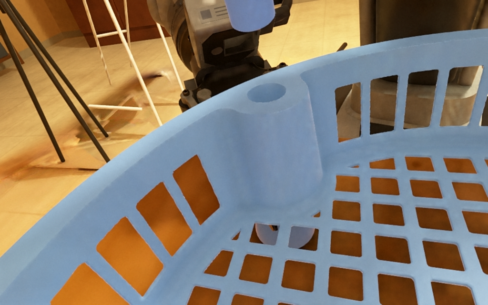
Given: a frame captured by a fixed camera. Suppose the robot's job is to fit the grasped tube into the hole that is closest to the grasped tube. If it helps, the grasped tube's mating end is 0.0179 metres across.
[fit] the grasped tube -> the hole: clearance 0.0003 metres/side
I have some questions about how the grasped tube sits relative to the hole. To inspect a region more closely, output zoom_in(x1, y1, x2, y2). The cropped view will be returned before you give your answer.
zoom_in(170, 0, 360, 190)
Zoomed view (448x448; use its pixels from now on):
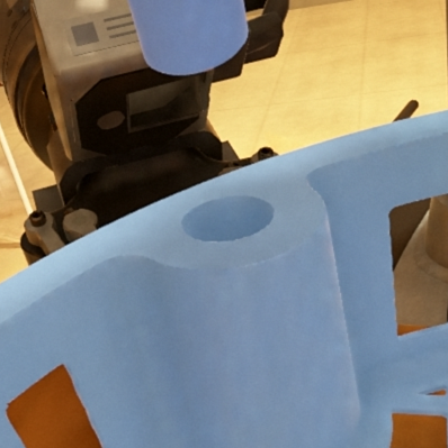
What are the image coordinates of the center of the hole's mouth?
[227, 217]
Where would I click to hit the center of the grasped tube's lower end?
[196, 48]
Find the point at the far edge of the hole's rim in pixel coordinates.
[224, 197]
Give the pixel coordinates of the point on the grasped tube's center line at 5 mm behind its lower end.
[190, 19]
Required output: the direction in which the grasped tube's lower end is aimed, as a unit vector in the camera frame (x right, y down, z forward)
[0.24, 0.60, 0.76]
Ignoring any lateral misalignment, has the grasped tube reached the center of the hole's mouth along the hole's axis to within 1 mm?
No
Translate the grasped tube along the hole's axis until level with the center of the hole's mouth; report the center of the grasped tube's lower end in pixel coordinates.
[222, 223]
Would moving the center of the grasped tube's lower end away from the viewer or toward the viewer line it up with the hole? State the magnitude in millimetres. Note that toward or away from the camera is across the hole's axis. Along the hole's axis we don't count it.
Away, 2.2 mm
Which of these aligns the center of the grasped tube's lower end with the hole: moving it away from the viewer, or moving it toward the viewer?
Away
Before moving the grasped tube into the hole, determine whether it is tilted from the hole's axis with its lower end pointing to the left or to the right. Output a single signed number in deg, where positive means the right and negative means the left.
4
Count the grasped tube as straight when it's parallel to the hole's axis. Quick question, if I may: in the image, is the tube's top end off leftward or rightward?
It is off 4° leftward.
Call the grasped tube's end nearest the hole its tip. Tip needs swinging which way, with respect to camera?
Toward the camera.
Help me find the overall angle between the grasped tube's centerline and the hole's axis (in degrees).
13 degrees
